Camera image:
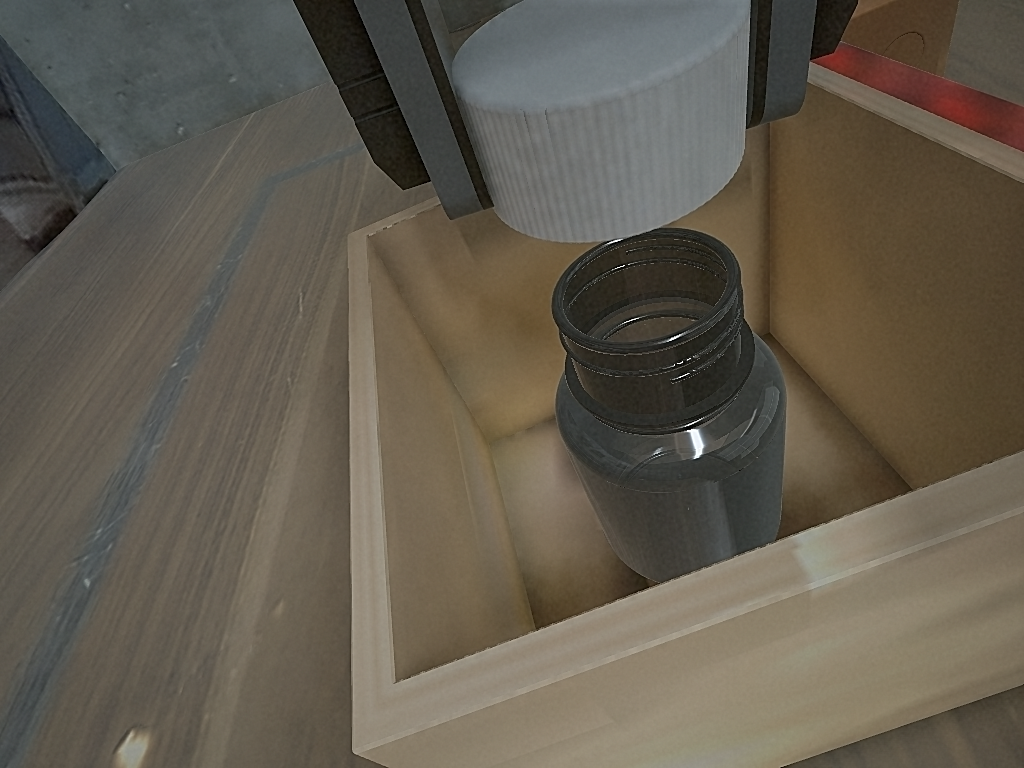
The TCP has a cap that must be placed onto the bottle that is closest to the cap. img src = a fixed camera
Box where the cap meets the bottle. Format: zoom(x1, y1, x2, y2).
zoom(360, 0, 930, 570)
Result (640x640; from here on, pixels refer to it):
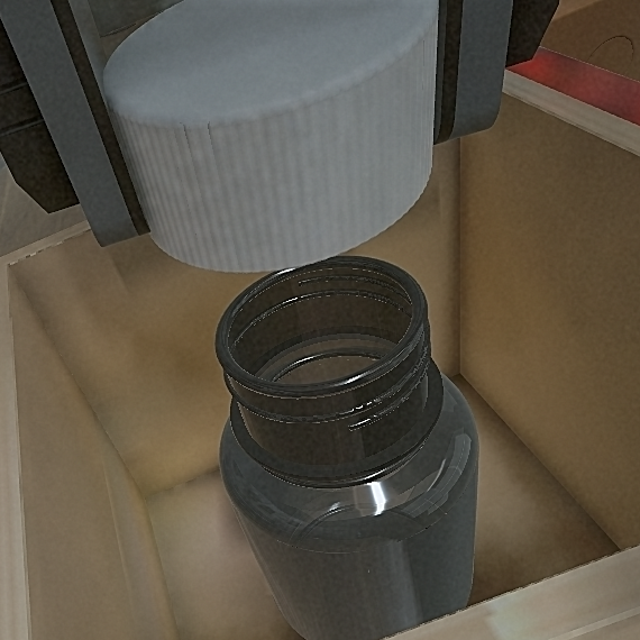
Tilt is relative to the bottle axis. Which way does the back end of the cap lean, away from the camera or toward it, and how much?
Toward the camera, 4.1 degrees.
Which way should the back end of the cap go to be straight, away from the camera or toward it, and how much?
Away from the camera, 4.1 degrees.
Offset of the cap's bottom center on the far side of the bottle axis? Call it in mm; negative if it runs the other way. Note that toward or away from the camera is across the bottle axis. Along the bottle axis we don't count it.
-0.3
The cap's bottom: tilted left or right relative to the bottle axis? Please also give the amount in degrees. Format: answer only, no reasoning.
3.1 deg left
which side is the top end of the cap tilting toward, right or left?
right
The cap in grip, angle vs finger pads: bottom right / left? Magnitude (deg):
0.1 deg left
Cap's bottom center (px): (279, 181)
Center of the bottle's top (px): (314, 315)
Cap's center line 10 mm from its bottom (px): (268, 105)
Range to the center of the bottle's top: 10.3 cm
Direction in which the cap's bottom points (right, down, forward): [0.26, 0.61, 0.75]
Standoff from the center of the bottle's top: 22.9 mm
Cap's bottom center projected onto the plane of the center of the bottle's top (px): (308, 318)
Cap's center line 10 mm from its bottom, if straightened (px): (263, 104)
